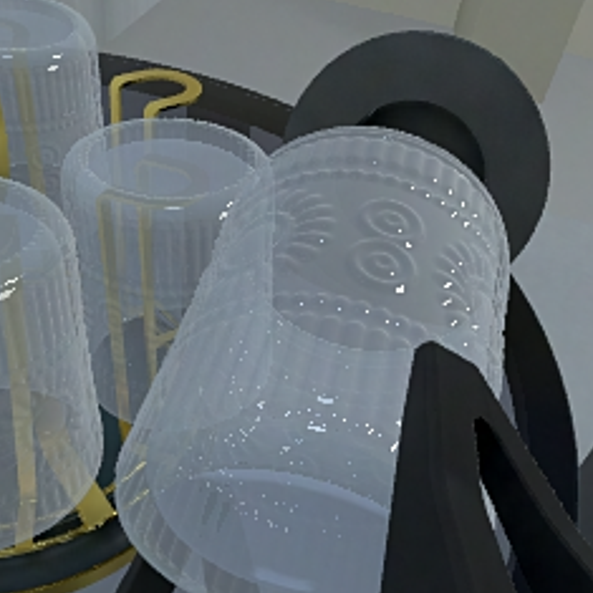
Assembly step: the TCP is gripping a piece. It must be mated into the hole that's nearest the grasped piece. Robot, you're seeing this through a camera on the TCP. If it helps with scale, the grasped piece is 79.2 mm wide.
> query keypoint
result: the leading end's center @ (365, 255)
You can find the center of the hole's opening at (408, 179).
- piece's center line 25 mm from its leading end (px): (351, 311)
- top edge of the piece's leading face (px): (362, 124)
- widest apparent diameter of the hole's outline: 152 px
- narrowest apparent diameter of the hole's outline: 149 px
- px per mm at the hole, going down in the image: 1.8
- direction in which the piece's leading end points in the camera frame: [0.19, -0.68, 0.71]
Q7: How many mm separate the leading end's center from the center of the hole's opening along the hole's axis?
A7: Can't tell exactly when looking along the axis: probably 168 to 207 mm. A side view would settle it.
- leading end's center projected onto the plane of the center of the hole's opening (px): (428, 158)
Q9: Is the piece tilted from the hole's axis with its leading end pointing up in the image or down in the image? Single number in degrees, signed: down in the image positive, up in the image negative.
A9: -19.2
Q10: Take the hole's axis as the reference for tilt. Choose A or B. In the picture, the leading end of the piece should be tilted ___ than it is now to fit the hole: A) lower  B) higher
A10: A
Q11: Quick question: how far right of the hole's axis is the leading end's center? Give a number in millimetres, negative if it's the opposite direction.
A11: 11
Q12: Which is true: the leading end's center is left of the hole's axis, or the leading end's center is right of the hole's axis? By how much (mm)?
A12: 11 mm right
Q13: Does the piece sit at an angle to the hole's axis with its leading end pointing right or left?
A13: left
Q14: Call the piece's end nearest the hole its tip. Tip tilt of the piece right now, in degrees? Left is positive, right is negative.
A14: +2.2°
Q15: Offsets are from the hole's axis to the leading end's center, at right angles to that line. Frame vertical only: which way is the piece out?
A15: Toward the top
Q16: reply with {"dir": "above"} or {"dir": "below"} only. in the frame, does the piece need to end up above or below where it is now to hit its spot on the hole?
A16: {"dir": "below"}
